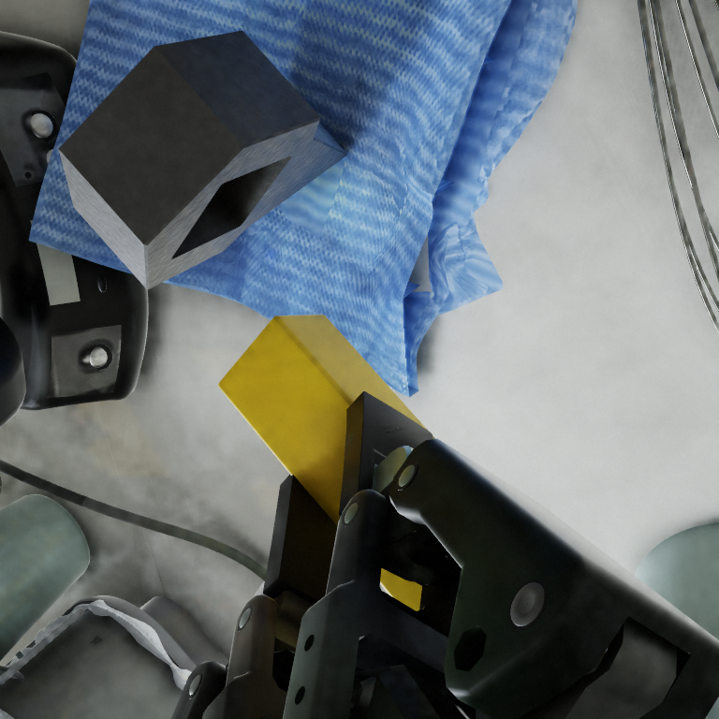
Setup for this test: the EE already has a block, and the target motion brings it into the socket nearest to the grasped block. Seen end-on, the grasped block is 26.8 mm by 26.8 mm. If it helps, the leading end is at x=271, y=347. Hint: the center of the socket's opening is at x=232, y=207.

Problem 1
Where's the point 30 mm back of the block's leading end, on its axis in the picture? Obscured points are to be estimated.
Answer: x=340, y=428

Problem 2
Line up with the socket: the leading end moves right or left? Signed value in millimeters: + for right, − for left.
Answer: 17.9

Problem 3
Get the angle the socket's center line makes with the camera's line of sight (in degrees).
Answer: 74.9 degrees

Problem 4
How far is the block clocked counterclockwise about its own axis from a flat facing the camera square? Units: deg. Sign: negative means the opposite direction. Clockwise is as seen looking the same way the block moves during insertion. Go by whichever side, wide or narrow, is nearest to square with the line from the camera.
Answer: 25.9

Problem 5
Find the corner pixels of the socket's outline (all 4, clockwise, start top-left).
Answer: x=221, y=183, x=293, y=154, x=240, y=225, x=170, y=260

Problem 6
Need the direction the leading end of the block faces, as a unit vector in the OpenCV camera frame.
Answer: [-0.64, -0.72, 0.26]

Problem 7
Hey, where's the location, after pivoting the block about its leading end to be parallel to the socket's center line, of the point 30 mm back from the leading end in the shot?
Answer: x=343, y=428

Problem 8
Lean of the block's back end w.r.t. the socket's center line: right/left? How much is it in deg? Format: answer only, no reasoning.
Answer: Left, 0.4 degrees

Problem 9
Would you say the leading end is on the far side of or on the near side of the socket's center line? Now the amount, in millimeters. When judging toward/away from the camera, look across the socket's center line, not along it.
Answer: Near side, 1.2 mm

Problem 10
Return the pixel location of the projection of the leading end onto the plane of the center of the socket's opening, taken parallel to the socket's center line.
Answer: x=183, y=248

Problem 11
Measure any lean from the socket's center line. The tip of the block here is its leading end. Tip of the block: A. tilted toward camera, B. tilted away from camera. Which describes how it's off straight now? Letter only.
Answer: B

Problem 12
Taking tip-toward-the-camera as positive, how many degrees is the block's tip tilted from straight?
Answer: -13.9 degrees

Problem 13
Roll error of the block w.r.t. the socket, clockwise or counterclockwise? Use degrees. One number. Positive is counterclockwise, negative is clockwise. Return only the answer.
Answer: -19.3

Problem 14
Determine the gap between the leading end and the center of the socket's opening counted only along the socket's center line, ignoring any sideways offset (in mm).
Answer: 36.9 mm

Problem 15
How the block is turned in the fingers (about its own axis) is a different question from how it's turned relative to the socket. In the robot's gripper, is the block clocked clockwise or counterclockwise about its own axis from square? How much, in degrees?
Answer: Clockwise, 5.9 degrees
